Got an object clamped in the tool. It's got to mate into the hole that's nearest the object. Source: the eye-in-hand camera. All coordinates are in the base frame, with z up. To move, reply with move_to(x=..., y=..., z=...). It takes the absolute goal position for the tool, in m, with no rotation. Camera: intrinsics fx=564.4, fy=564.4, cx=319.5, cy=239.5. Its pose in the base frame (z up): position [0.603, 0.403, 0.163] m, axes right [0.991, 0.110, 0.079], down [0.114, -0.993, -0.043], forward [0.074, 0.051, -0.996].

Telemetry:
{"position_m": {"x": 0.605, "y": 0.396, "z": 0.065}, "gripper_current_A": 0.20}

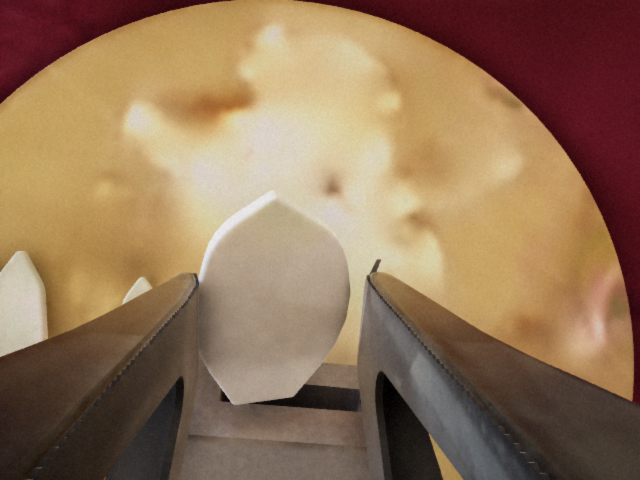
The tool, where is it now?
{"x": 0.605, "y": 0.396, "z": 0.065}
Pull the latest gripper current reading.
0.20 A
